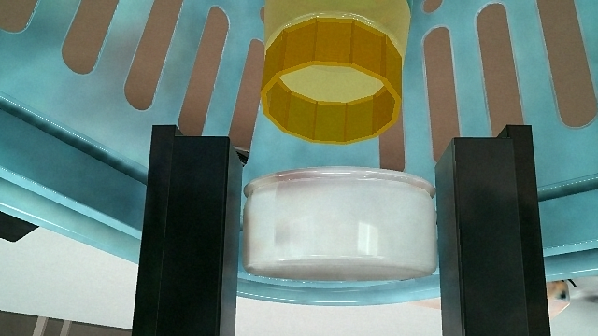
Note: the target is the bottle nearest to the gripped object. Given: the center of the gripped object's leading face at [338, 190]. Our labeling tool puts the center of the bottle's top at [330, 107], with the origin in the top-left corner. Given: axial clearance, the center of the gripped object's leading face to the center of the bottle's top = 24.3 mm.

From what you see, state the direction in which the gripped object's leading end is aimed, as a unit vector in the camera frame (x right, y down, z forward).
[0.02, -0.96, 0.26]
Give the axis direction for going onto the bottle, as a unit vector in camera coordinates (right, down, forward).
[0.09, -0.86, 0.50]
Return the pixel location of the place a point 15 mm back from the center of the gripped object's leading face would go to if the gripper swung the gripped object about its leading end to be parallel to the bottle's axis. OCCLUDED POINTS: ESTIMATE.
[334, 259]
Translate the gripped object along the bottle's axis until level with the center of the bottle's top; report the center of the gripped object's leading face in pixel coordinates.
[344, 96]
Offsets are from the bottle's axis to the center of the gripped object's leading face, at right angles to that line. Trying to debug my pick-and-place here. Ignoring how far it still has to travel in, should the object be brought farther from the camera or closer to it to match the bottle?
Farther
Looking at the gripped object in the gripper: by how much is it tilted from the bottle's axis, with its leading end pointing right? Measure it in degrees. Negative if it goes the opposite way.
-4
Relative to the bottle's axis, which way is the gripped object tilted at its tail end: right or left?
right
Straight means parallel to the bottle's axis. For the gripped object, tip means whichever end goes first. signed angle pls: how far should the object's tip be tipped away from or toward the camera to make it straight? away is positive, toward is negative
+15°
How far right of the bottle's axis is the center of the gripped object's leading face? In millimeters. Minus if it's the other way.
3.1
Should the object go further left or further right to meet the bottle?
left
